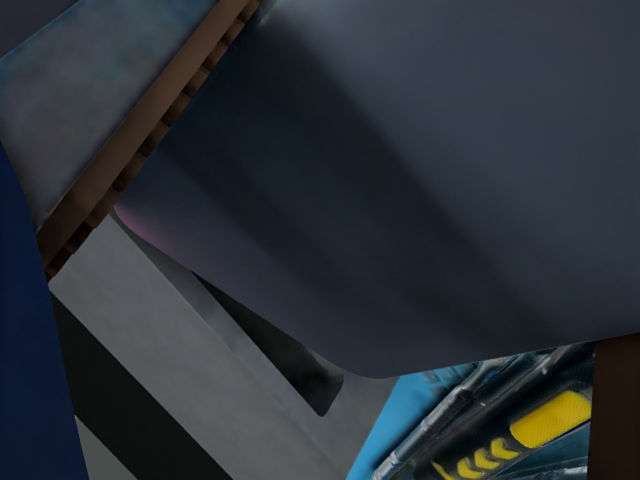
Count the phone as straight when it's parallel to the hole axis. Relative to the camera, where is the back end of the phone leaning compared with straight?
Toward the camera

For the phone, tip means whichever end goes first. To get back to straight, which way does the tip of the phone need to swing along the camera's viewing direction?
Toward the camera

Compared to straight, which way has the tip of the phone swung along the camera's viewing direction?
Away from the camera

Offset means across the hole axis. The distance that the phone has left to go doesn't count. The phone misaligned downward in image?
Yes

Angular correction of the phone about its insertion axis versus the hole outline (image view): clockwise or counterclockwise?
clockwise

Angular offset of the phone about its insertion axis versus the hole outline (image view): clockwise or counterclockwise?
counterclockwise

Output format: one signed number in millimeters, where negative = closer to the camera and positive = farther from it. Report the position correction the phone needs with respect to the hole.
2.9

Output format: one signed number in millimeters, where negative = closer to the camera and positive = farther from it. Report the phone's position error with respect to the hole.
-2.9

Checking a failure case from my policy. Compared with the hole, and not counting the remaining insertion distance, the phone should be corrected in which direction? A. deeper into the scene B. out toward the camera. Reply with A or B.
A

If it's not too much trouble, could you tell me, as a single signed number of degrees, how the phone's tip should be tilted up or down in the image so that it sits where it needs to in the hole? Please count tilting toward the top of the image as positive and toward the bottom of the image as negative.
+3.6°

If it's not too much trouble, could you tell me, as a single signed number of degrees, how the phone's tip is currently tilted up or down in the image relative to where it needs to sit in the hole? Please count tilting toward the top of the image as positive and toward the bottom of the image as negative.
-3.6°

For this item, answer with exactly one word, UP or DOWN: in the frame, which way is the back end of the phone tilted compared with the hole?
UP
